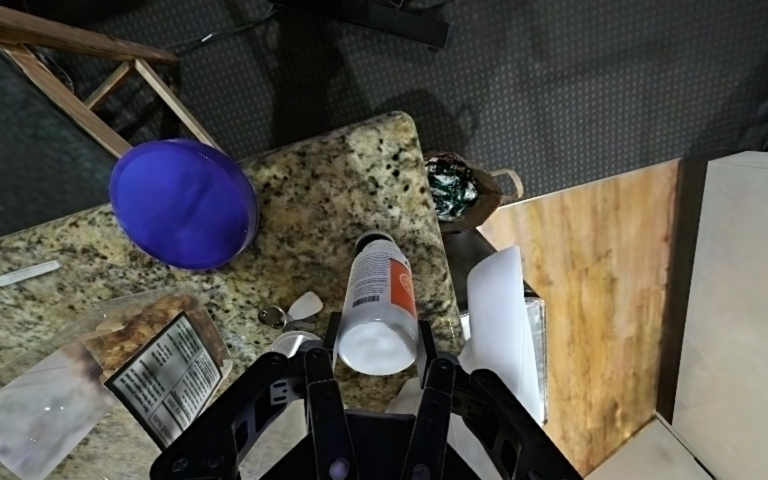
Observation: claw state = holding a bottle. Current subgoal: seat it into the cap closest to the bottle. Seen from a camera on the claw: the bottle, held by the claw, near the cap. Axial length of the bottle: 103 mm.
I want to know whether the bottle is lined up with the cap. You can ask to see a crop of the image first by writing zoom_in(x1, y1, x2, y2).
zoom_in(300, 210, 470, 380)
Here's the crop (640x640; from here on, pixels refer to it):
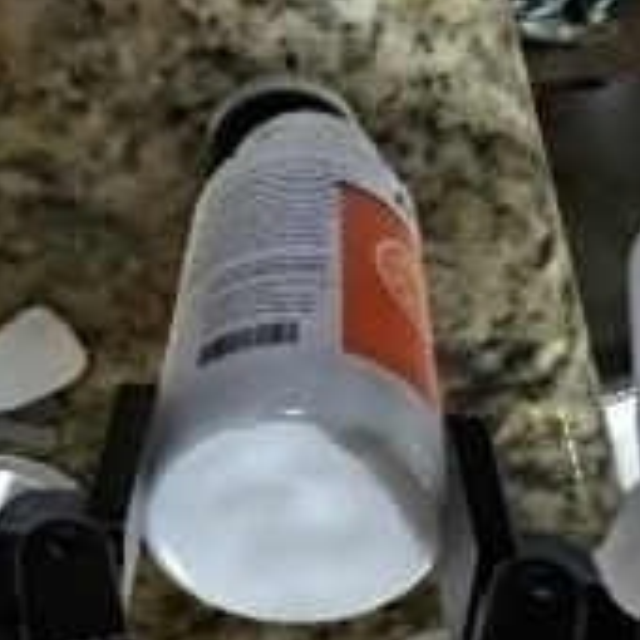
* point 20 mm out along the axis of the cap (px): (282, 202)
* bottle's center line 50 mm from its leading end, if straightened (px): (307, 284)
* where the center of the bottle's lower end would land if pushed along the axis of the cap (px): (307, 168)
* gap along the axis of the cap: 5.3 mm
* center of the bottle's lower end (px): (307, 177)
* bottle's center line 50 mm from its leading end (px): (302, 310)
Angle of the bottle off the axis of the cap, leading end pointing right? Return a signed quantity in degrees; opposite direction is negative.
1
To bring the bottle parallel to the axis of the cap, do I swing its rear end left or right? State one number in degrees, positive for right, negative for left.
1
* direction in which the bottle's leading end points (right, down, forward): [0.01, -0.49, 0.87]
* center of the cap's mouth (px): (284, 165)
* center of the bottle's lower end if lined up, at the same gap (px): (284, 175)
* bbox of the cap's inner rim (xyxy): [209, 96, 358, 232]
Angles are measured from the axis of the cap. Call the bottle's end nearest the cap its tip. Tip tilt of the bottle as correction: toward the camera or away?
As correction, the tip should be tilted 7° away from the camera.
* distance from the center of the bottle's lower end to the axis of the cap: 5.8 mm
